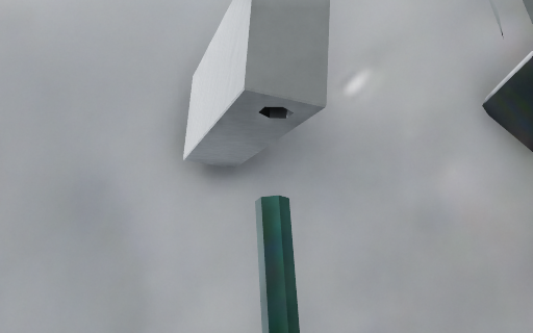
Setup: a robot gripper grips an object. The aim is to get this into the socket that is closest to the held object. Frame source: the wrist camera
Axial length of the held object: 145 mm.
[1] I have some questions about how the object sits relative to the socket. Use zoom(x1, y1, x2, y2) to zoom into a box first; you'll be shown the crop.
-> zoom(140, 33, 440, 333)
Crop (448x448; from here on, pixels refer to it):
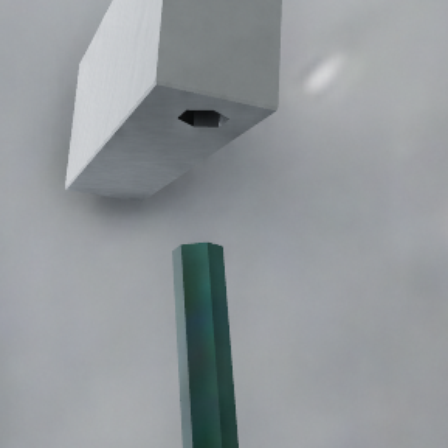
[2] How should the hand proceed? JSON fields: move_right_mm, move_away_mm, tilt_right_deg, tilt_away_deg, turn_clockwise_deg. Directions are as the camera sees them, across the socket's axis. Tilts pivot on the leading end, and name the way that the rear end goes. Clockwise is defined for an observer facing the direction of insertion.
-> {"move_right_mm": -0.4, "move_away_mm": -0.4, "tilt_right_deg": -7, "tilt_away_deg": 4, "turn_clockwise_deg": 0}
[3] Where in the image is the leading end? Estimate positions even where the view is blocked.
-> (197, 248)
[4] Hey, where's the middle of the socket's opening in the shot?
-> (203, 118)
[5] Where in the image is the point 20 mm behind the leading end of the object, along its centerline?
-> (206, 382)
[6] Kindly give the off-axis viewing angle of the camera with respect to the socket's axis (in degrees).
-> 69°
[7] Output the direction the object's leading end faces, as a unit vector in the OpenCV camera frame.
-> [-0.06, -0.95, 0.31]
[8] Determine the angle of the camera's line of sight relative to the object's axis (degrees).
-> 77°
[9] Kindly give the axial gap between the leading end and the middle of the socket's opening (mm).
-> 21 mm
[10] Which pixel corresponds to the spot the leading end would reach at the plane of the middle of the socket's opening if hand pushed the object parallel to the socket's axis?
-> (205, 119)
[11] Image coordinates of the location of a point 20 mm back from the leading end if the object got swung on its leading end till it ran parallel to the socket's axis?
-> (188, 382)
